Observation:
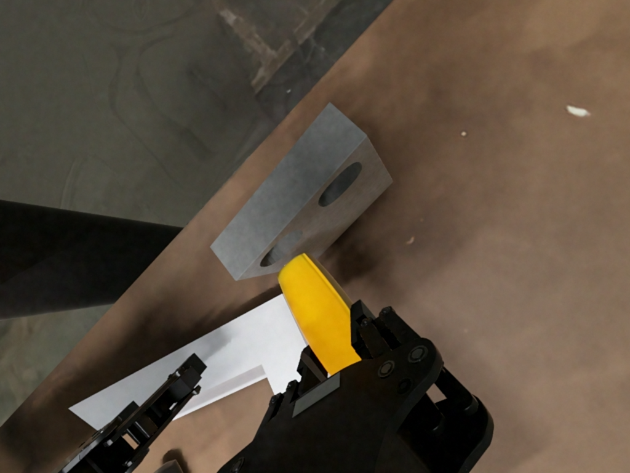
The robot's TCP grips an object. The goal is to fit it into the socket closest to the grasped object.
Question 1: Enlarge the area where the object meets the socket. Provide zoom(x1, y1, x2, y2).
zoom(200, 190, 380, 370)
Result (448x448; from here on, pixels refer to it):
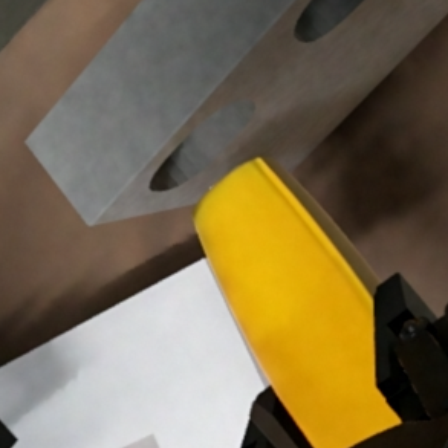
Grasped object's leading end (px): (229, 180)
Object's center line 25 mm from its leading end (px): (283, 263)
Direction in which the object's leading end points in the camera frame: [-0.53, -0.74, 0.41]
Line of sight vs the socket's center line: 72°
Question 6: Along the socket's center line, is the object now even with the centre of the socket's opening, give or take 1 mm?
No
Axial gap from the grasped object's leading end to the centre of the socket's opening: 9.4 mm
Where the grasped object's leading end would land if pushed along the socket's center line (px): (206, 153)
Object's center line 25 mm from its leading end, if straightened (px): (294, 258)
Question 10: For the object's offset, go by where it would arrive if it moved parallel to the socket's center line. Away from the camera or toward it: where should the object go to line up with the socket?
Toward it
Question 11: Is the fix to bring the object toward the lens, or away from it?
Toward the lens, 5.4 mm.
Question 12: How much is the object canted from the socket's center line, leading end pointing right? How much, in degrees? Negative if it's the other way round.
7
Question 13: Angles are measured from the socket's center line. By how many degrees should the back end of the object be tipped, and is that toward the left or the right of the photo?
7°, toward the right.
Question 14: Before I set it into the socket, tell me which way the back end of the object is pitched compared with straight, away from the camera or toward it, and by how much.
Toward the camera by 8°
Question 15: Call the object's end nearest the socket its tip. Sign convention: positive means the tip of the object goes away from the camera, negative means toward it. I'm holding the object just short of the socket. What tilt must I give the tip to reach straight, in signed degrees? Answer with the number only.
-8
